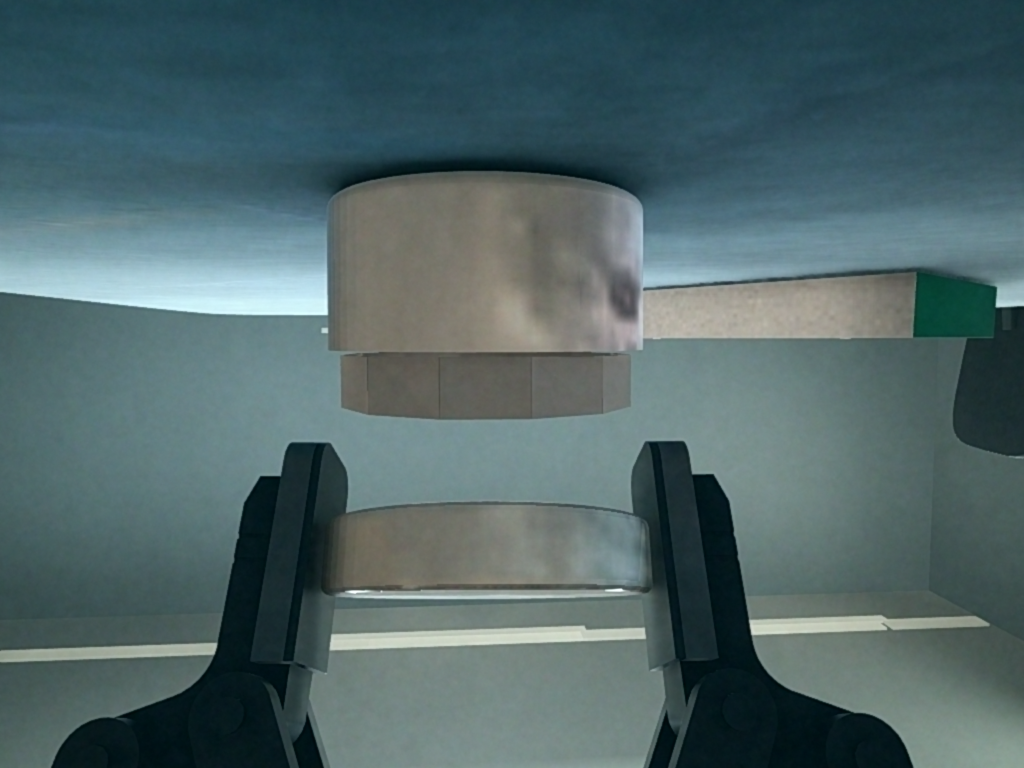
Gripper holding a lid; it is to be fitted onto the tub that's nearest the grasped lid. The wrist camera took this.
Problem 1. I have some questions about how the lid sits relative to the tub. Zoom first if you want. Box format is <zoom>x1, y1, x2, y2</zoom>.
<zoom>200, 188, 780, 768</zoom>
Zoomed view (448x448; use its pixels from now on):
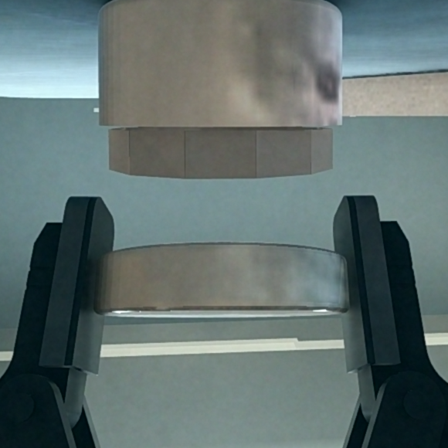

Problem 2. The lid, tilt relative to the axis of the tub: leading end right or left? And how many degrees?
0°

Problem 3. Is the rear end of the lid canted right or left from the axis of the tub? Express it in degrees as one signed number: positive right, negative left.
0

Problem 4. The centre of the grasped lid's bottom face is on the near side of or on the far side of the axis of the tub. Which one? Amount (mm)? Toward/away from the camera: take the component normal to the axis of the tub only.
Unclear from this view: probably between 6.0 mm to the near side and 5.0 mm to the far side. I'd look again from closer, or from another side.

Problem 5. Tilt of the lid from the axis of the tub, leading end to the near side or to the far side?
far side

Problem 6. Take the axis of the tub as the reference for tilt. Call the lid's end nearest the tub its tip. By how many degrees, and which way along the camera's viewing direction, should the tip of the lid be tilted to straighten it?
22° toward the camera

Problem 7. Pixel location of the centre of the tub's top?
[221, 166]

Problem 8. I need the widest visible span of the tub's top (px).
222 px

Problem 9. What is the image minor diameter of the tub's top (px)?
21 px

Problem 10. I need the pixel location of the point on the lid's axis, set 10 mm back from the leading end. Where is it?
[222, 303]

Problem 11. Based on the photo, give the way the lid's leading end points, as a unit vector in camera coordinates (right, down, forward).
[-0.01, -0.95, 0.32]

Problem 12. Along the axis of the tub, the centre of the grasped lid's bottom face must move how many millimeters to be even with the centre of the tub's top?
22.5 mm
